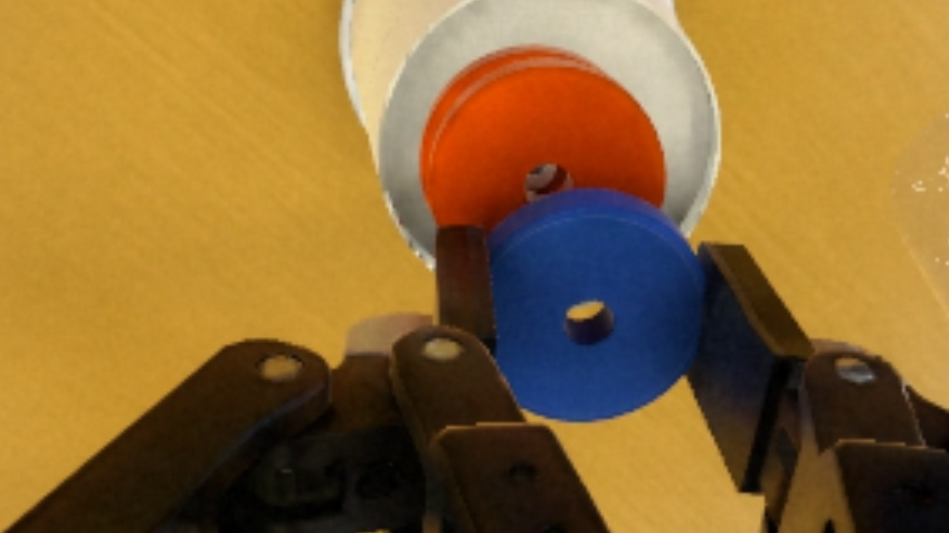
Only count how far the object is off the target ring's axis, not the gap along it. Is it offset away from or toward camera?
Away
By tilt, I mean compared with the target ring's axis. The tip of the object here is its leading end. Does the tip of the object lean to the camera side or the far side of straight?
It leans to the camera side, by 5°.
